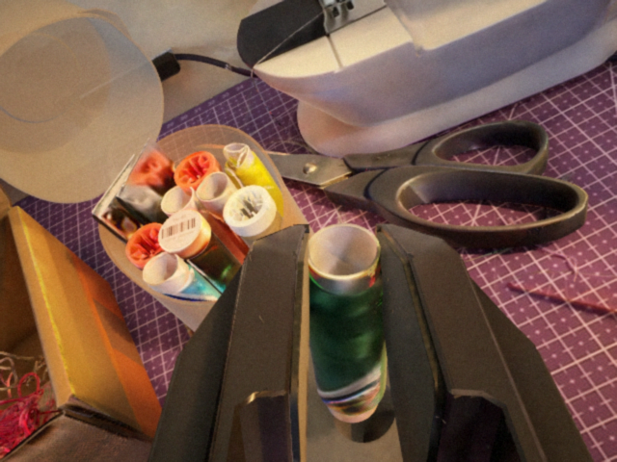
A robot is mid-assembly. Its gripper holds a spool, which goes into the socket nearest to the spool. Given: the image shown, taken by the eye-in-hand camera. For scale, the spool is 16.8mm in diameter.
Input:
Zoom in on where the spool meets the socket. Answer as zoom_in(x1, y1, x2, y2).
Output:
zoom_in(170, 142, 490, 462)
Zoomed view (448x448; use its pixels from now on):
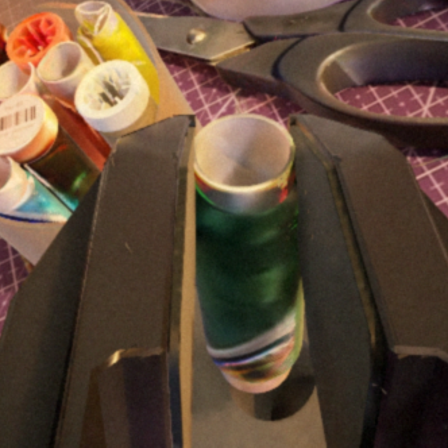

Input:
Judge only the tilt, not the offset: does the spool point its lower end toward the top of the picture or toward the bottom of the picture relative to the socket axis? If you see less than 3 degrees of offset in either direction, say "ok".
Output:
Down

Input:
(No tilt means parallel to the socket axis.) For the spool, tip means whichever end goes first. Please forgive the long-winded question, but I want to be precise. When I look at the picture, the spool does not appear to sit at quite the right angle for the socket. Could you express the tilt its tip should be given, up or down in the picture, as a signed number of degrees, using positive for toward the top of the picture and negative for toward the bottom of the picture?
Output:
+8°

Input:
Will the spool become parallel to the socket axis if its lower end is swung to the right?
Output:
Yes

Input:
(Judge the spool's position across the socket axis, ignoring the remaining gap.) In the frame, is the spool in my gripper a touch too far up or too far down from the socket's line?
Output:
down

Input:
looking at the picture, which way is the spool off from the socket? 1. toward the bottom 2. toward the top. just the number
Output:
1
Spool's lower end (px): [255, 357]
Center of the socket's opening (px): [271, 372]
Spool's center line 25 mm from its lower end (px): [250, 282]
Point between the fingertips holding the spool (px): [241, 128]
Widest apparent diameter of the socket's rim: 94 px
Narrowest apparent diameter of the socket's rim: 88 px
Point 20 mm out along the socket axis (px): [241, 339]
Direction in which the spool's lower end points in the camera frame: [0.09, 0.69, 0.72]
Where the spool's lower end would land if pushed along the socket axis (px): [277, 382]
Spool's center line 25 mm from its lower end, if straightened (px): [209, 307]
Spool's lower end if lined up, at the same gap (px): [248, 347]
